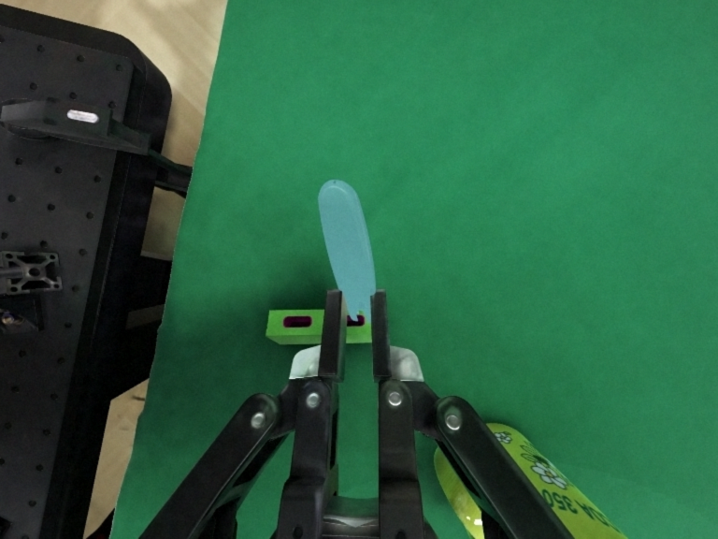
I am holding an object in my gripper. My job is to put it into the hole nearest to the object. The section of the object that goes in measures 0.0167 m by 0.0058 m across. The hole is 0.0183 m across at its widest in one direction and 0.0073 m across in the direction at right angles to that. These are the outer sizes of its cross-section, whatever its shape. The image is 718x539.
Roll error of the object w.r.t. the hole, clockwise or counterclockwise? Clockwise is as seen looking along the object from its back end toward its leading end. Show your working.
Across its leading end, its midline runs from [351, 315] to [375, 319]
Matched to the hole, that would run from [351, 318] to [375, 317]
So it's rolled about 11° clockwise
Answer: Clockwise
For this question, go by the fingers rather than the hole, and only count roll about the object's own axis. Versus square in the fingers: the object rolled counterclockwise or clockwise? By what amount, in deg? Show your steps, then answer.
Across its leading end, its midline runs from [351, 315] to [375, 319]
Square in the fingers, that would run from [351, 318] to [375, 317]
So it's rolled about 10° clockwise
Answer: Clockwise, 10°
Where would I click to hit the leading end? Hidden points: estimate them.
[363, 317]
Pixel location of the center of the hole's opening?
[350, 320]
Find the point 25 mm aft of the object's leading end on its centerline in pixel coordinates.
[360, 306]
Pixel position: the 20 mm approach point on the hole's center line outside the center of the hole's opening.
[350, 312]
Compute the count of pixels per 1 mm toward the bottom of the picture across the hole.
1.4
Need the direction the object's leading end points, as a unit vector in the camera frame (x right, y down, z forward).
[0.07, 0.44, 0.89]
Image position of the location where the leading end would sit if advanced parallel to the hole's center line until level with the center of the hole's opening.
[362, 321]
